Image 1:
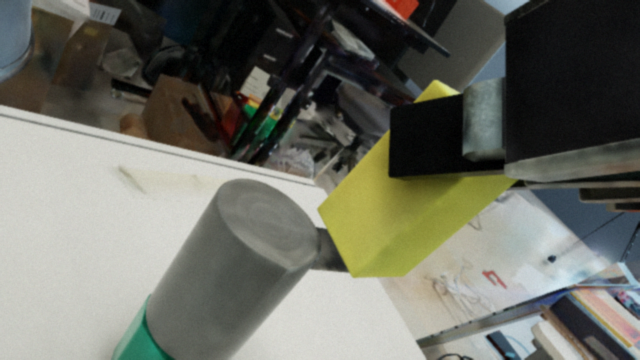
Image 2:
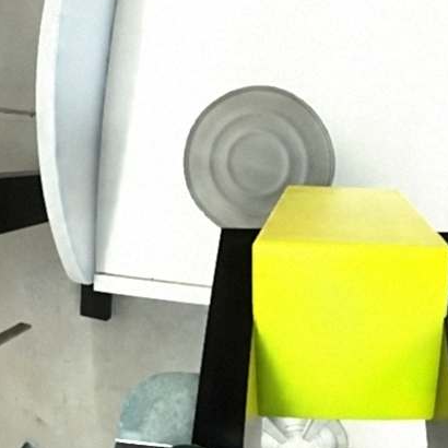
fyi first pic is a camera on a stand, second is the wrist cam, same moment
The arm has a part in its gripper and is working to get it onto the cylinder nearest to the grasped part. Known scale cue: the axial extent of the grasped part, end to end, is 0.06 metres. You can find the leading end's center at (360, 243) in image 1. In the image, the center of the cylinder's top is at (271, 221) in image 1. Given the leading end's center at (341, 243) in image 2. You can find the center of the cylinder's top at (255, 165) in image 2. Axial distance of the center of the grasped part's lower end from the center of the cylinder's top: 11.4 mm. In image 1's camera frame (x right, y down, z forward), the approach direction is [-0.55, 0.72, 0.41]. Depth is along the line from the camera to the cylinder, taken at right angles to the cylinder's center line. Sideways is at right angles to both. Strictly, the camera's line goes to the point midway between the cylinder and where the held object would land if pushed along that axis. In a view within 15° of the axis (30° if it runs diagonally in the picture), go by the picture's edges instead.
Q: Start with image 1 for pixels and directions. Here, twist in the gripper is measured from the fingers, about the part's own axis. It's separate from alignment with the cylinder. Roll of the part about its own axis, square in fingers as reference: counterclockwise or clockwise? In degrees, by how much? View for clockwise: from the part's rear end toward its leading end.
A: 1 deg clockwise

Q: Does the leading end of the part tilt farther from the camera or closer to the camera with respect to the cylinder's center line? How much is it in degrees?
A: 3 deg farther

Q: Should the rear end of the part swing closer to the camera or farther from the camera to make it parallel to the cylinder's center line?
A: farther

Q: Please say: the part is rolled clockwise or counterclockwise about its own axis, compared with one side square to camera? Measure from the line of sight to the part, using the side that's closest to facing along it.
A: clockwise

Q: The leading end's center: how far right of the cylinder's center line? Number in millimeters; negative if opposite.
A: 29.7

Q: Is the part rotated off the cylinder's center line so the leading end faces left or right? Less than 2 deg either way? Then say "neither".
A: left

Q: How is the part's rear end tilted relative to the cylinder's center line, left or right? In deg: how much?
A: 4 deg right

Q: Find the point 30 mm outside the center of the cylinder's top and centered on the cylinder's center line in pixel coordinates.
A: (317, 159)

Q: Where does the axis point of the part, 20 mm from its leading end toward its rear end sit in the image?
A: (396, 208)

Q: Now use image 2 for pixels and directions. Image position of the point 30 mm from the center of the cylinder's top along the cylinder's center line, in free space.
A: (237, 167)

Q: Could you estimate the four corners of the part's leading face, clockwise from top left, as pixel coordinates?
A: (286, 184), (400, 188), (393, 297), (284, 294)

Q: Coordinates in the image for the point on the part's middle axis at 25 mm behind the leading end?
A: (343, 271)

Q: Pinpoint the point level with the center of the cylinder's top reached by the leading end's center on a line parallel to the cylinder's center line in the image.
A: (340, 236)

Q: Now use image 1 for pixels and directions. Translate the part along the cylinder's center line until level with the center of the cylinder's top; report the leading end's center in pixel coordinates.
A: (341, 263)
